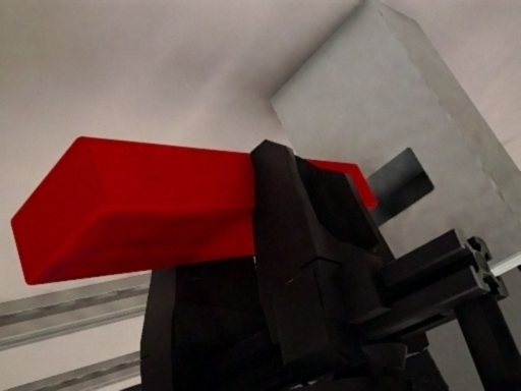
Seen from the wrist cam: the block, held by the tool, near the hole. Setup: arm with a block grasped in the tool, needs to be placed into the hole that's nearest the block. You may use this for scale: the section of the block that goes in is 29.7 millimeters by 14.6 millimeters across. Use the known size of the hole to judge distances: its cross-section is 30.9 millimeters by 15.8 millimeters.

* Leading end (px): (333, 208)
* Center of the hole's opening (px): (383, 194)
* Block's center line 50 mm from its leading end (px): (220, 209)
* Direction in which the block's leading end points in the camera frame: [0.64, 0.01, 0.77]
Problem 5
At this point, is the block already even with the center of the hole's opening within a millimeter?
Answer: No
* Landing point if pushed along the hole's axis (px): (359, 208)
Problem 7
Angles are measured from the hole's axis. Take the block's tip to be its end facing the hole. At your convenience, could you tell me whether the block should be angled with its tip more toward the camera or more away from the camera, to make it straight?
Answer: Toward
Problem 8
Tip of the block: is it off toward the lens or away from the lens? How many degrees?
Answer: Away from the lens, 4°
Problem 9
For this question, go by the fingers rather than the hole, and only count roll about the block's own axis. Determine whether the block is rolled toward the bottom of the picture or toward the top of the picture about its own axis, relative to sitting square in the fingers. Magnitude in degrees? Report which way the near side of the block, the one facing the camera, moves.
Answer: Up, 1°
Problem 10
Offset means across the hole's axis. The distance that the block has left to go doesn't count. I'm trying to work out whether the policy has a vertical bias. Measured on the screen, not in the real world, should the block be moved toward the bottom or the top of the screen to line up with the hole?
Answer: Top
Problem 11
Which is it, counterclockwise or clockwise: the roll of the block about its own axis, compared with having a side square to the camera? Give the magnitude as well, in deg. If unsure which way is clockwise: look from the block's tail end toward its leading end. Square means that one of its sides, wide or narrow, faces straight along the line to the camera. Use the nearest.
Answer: Counterclockwise, 29°
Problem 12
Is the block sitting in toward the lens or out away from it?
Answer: out
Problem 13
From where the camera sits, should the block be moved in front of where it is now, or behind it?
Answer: in front
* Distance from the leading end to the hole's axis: 10.0 mm
